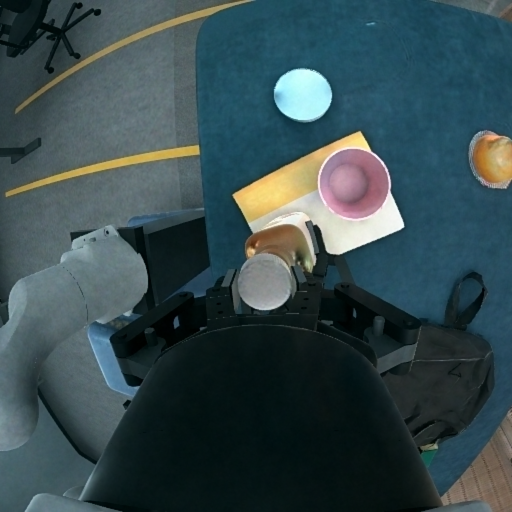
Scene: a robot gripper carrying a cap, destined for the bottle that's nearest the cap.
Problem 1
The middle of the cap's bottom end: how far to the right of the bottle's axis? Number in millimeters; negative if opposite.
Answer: -0.2

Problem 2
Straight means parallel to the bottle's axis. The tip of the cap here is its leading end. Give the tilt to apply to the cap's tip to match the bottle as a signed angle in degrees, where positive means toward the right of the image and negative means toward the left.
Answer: +12°

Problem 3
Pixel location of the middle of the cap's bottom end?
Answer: (265, 277)

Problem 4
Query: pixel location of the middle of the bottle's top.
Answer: (269, 270)

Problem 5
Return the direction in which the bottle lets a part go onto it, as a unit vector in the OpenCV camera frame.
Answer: [0.25, -0.26, 0.93]

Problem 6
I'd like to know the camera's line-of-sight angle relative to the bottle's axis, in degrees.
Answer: 22

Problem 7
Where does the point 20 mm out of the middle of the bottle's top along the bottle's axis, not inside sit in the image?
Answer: (264, 278)

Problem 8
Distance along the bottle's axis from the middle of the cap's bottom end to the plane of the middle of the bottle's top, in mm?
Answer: 17.8 mm

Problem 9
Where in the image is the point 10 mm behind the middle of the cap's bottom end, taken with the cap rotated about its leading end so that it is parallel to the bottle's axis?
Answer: (262, 282)

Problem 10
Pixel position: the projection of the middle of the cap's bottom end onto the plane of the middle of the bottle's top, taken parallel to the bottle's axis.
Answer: (269, 270)
